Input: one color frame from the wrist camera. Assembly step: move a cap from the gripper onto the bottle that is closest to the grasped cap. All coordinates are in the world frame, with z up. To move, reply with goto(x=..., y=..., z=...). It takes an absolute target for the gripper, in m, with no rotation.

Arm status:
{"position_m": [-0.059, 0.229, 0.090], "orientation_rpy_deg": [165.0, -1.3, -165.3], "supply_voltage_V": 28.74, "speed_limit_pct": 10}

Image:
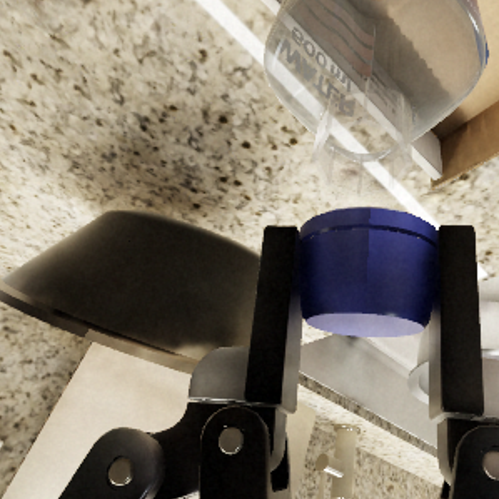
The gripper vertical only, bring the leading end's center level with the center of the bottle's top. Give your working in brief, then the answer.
Now at [-0.059, 0.229, 0.090]
Move by [0.000, 0.000, -0.024]
x: -0.059 + 0.000 = -0.059
y: 0.229 + 0.000 = 0.229
z: 0.090 - 0.024 = 0.066
Answer: goto(x=-0.059, y=0.229, z=0.066)
